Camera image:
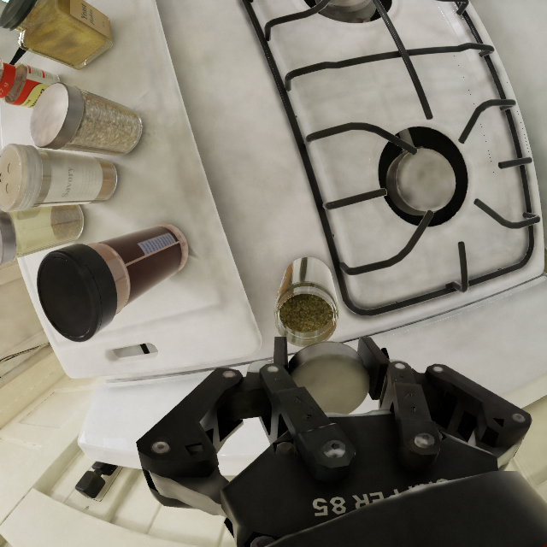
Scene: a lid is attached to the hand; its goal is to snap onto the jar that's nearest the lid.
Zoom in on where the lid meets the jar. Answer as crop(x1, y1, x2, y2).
crop(230, 270, 410, 450)
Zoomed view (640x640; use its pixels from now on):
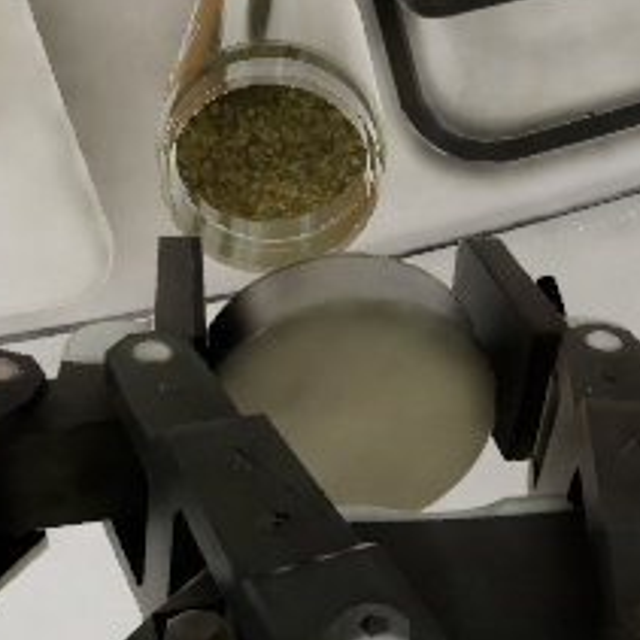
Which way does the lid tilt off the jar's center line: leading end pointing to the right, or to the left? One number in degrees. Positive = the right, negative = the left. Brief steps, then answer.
Leading end at x=337, y=377
10 mm back along its center line: x=345, y=414
If it were straight, that would be at x=338, y=416
The difference has a component of 6.9 px to the right
At about 6.71 px/mm, that's 6.9 / 6.71 = 1.0 mm
Its back end leans asin(1.0 / 10) = 6° that way, so its leading end points to the left
Answer: -6
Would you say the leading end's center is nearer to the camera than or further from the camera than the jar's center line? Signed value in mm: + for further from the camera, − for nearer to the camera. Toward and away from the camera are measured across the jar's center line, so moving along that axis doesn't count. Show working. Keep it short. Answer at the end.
Leading end at x=337, y=377, jar at x=269, y=180
Gap along the axis ≈ 34.3 mm
Pushed straight on, it lands at x=333, y=267
Its miss has a component of 87.6 px further from the camera
Scale that way ≈ 4.78 px/mm
Offset = 87.6 / 4.78 = 18.3 mm
Answer: +18.3
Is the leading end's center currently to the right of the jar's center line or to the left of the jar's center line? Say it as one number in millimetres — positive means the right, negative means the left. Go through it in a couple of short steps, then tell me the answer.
Leading end at x=337, y=377, jar at x=269, y=180
Gap along the axis ≈ 34.3 mm
Pushed straight on, it lands at x=333, y=267
Its miss has a component of 64.0 px to the right
Scale that way ≈ 5.45 px/mm
Offset = 64.0 / 5.45 = 11.7 mm
Answer: +11.7
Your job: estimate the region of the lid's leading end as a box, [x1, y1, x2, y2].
[191, 250, 477, 484]
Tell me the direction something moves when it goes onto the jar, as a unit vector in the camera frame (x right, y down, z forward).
[0.14, -0.28, 0.95]
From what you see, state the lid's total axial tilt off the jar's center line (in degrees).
6°
